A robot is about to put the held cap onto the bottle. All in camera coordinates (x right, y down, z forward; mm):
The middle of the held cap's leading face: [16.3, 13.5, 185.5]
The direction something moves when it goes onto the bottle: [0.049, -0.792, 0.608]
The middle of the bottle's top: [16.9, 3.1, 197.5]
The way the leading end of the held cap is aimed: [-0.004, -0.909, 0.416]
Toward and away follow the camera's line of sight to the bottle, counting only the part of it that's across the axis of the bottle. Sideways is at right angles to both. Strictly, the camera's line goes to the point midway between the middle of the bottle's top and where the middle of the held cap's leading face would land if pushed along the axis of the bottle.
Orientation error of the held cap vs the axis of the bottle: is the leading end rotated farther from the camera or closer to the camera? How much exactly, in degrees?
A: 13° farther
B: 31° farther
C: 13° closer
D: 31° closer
C

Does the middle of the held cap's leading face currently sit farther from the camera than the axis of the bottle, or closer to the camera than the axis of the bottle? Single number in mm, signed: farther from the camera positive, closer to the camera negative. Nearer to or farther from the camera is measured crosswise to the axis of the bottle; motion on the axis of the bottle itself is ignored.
-3.1

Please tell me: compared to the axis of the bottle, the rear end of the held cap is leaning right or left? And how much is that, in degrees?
right, 2°
